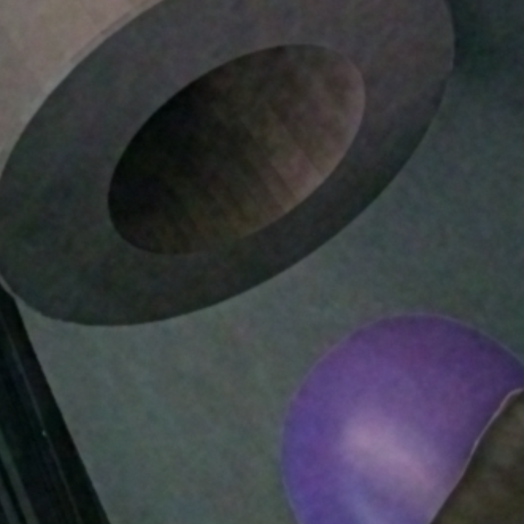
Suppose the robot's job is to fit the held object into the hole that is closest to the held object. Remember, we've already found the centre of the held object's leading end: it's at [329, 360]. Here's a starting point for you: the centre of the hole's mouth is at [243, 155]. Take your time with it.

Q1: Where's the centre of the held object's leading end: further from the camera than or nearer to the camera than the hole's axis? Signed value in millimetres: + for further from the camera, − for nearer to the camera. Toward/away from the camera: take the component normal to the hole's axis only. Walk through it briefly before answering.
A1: Leading end at [329, 360], hole at [243, 155]
Gap along the axis ≈ 22.0 mm
Pushed straight in, it lands at [248, 238]
Its miss has a component of 71.7 px further from the camera
Scale that way ≈ 4.02 px/mm
Offset = 71.7 / 4.02 = 17.8 mm
So: 17.8
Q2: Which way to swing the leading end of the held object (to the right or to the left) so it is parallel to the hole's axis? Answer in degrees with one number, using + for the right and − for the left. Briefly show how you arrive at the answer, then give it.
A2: Leading end at [329, 360]
20 mm back along its center line: [437, 471]
If it were straight, that would be at [414, 486]
The difference has a component of 27.9 px to the right
At about 8.27 px/mm, that's 27.9 / 8.27 = 3.4 mm
Its rear end leans asin(3.4 / 20) = 10° that way, so its leading end points to the left
So: 10
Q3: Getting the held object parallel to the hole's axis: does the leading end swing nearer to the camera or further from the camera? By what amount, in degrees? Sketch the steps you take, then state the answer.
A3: If it were straight, the held object would be seen about 67° from end-on
It's seen about 72° from end-on
Its rear end leans 72 - 67 = 5° further from the camera, so its leading end points nearer to the camera
So: 5° further
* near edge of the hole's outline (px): [194, 79]
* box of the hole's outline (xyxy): [107, 44, 365, 254]
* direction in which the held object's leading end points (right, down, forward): [-0.69, -0.62, 0.37]
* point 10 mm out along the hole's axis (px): [282, 211]
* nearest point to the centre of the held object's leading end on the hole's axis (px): [333, 283]
